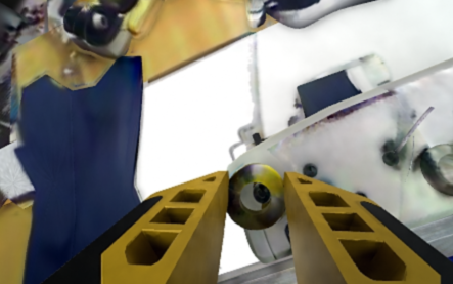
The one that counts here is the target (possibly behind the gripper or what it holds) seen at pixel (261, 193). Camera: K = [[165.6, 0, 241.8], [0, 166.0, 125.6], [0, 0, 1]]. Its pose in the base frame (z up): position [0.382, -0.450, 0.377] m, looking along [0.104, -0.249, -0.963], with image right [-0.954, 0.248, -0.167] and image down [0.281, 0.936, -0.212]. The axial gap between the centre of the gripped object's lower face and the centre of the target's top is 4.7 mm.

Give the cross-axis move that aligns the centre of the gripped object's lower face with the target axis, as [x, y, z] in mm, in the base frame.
[-3.5, 1.1, 0.0]
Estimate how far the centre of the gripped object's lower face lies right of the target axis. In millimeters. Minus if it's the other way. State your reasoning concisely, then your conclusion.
Leading end at (254, 194), target at (261, 193)
Gap along the axis ≈ 4.7 mm
Pushed straight on, it lands at (255, 193)
Its miss has a component of 6.0 px left
Scale that way ≈ 1.65 px/mm
Offset = 6.0 / 1.65 = 3.6 mm
=> -3.6
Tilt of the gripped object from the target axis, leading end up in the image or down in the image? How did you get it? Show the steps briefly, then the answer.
Leading end at (254, 194)
10 mm back along its center line: (254, 202)
If it were straight, that would be at (253, 198)
The difference has a component of 4.1 px down in the image
At about 2.05 px/mm, that's 4.1 / 2.05 = 2.0 mm
Its rear end leans asin(2.0 / 10) = 12° that way, so its leading end points up in the image
=> Up
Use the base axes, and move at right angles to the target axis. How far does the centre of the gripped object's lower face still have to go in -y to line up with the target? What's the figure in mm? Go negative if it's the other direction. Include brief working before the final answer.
Move right ≈ 3.6 mm, along [-0.97, 0.25, 0.00]
Move down in the image ≈ 0.2 mm, along [0.25, 0.97, 0.00]
y: 3.6 × 0.25 + 0.2 × 0.97 = 1.1 mm
=> -1.1
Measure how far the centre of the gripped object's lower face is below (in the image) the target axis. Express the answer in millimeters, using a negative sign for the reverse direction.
-0.2
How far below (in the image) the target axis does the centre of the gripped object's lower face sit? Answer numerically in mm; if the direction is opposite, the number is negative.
-0.2
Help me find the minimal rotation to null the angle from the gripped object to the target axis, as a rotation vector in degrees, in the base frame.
[12, 1, 0]
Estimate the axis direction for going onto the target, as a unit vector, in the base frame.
[0.00, 0.00, -1.00]
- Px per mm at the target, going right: 1.7
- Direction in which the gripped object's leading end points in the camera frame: [0.09, 0.01, 1.00]
